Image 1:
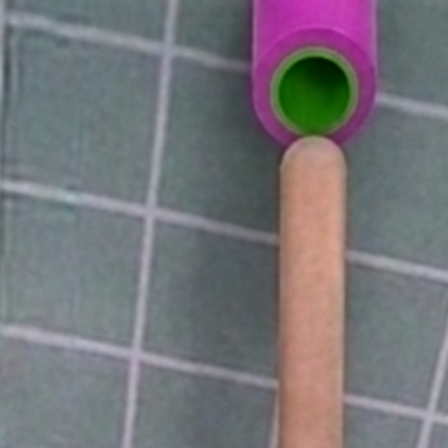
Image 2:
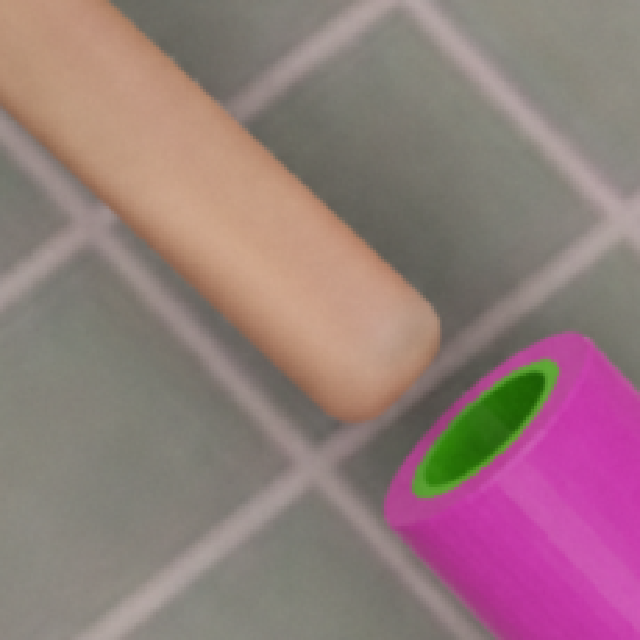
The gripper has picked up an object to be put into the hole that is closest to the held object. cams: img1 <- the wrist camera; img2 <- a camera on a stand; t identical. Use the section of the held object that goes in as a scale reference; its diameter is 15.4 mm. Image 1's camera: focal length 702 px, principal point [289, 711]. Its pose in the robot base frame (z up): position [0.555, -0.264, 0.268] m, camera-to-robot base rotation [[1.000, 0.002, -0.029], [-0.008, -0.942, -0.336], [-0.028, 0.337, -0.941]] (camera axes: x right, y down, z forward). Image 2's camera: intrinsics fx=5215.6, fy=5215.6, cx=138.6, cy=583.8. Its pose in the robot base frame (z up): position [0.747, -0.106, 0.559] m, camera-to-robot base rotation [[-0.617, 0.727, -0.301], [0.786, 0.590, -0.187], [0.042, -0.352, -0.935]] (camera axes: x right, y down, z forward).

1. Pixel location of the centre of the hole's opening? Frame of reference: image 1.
[314, 94]
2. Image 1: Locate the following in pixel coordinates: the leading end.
[313, 153]
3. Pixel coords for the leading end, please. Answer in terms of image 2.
[405, 384]
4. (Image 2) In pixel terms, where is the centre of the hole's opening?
[484, 428]
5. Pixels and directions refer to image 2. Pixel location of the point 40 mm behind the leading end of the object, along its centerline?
[119, 115]
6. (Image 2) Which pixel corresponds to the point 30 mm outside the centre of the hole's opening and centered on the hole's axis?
[286, 219]
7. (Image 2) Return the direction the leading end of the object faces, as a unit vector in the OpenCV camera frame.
[0.73, 0.68, 0.11]
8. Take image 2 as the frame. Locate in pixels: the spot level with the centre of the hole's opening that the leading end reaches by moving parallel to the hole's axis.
[451, 432]
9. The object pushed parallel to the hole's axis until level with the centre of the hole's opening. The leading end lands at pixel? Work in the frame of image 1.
[313, 126]
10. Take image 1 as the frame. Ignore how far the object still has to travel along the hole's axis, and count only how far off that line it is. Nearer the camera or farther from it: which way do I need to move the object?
Nearer the camera.
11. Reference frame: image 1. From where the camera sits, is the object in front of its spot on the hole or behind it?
behind
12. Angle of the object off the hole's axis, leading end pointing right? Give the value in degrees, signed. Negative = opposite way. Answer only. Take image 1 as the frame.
0
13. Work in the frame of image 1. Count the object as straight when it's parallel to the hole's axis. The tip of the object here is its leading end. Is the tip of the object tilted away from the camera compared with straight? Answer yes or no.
no
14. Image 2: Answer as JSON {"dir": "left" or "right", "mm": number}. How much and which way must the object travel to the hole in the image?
{"dir": "right", "mm": 2.7}
